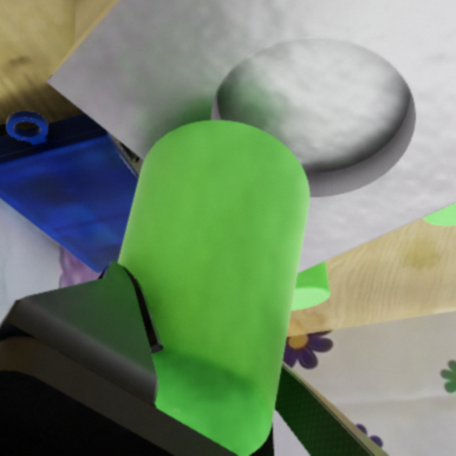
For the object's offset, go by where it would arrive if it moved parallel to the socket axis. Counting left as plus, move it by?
-26 mm
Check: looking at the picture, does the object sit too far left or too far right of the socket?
Too far left
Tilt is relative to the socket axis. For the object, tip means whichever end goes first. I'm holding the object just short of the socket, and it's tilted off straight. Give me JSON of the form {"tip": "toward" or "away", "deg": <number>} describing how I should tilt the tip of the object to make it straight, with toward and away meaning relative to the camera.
{"tip": "toward", "deg": 8}
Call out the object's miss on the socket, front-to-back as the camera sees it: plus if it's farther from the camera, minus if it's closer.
+28 mm
